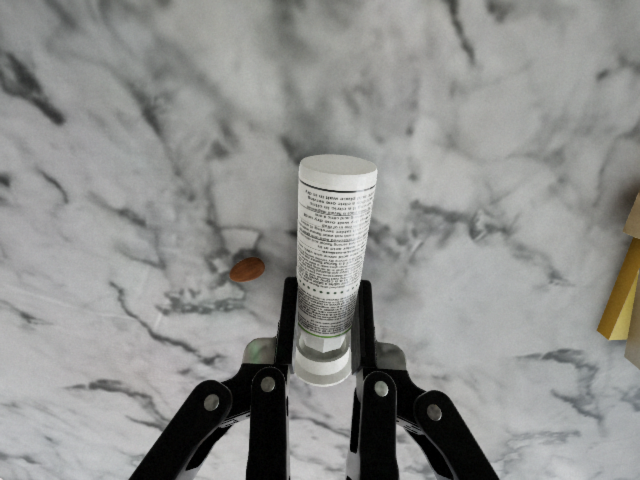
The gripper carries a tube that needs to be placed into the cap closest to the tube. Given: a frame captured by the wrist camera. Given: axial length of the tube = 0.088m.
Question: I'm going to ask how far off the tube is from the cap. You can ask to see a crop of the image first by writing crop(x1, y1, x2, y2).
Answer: crop(180, 110, 470, 400)
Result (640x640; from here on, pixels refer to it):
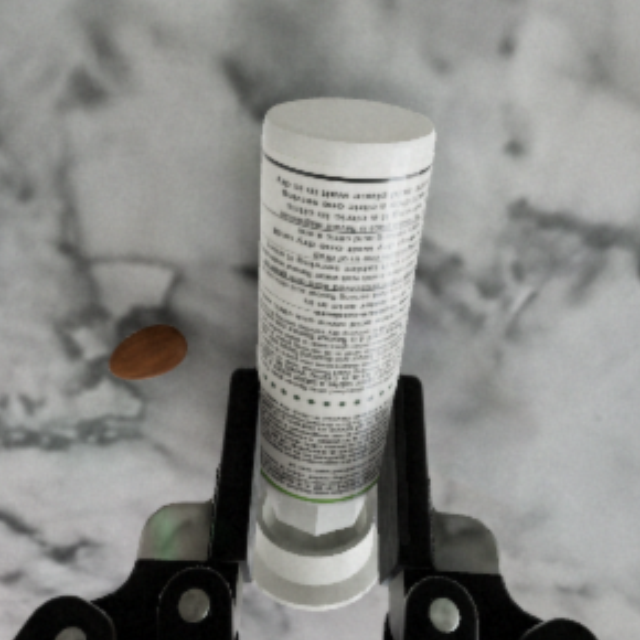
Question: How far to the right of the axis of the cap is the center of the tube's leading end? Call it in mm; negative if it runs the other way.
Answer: 0.2
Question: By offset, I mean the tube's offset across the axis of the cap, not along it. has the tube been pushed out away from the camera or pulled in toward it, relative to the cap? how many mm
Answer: pulled in toward the camera, 2.2 mm
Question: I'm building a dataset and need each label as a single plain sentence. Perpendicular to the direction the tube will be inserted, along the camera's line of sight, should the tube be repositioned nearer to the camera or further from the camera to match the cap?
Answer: It should be repositioned further from the camera.
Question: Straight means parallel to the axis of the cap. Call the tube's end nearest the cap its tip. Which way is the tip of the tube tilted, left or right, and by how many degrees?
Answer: Left, 2.1 degrees
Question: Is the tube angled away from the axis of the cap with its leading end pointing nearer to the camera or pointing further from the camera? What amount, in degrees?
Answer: 5.9 degrees further
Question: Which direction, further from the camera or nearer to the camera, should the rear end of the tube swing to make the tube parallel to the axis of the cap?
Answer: further
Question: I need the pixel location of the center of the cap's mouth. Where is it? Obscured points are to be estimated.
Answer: (314, 510)
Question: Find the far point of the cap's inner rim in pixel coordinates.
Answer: (316, 475)
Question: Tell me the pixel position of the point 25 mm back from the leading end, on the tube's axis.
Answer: (323, 411)
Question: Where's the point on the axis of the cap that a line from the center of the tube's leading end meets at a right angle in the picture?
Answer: (315, 486)
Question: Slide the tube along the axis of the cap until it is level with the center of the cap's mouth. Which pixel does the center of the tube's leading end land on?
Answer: (315, 517)
